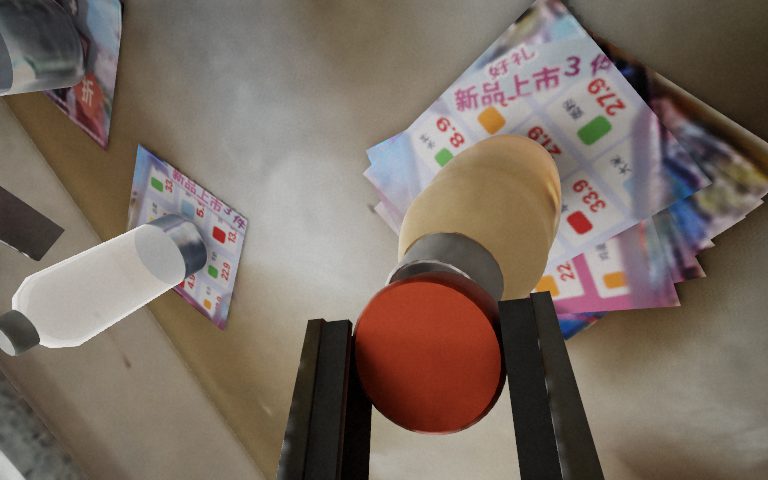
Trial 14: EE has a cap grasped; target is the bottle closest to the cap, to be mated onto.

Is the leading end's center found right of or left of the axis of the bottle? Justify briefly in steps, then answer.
Leading end at (438,339), bottle at (435,307)
Gap along the axis ≈ 11.3 mm
Pushed straight on, it lands at (449,317)
Its miss has a component of 17.1 px right
Scale that way ≈ 3.23 px/mm
Offset = 17.1 / 3.23 = 5.3 mm
Answer: Right

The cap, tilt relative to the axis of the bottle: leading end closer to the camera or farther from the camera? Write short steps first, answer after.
If it were straight, the cap would be seen about 43° from end-on
It's seen about 17° from end-on
Its rear end leans 43 - 17 = 26° closer to the camera, so its leading end points farther from the camera
Answer: Farther

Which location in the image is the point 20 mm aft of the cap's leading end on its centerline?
(423,356)

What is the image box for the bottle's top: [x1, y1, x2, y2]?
[383, 256, 492, 353]

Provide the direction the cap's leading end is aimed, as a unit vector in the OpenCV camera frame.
[0.31, 0.00, 0.95]

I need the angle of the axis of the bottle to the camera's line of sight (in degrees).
39°

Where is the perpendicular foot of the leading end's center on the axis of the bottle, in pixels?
(423,328)

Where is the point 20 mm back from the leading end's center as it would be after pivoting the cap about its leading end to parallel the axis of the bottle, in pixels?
(415,386)

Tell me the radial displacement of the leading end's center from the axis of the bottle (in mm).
5.3 mm
